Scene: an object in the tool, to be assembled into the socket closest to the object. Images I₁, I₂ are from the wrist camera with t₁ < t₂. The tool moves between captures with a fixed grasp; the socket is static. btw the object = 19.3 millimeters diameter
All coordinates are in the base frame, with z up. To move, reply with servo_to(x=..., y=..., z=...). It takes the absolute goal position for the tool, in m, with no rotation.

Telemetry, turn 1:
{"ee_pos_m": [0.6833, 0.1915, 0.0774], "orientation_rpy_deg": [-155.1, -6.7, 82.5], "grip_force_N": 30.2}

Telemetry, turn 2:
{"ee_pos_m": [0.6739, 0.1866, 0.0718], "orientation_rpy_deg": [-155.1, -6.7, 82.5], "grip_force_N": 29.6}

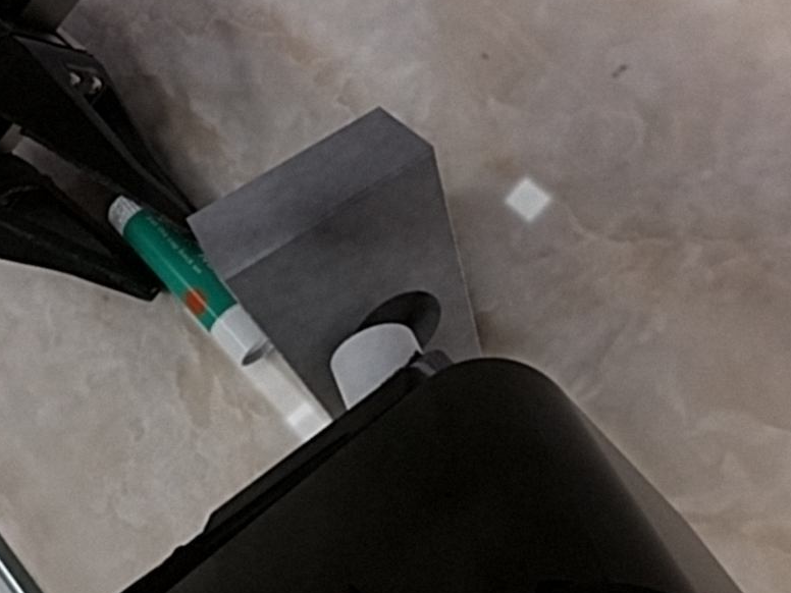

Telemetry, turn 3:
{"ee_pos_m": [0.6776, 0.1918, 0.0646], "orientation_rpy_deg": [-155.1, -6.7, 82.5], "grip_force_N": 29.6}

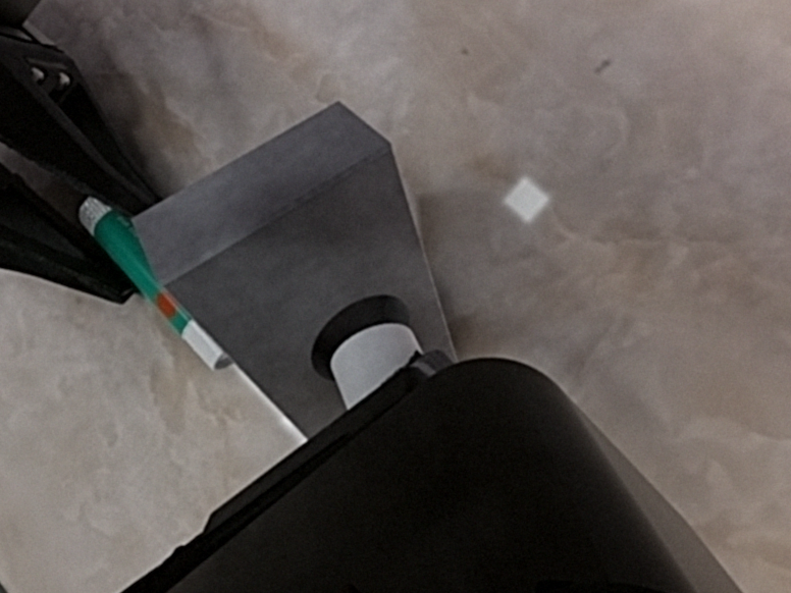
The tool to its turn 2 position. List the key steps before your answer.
Now at [0.6776, 0.1918, 0.0646]
Move by [-0.0037, -0.0052, 0.0072]
x: 0.6776 - 0.0037 = 0.6739
y: 0.1918 - 0.0052 = 0.1866
z: 0.0646 + 0.0072 = 0.0718
Answer: servo_to(x=0.6739, y=0.1866, z=0.0718)
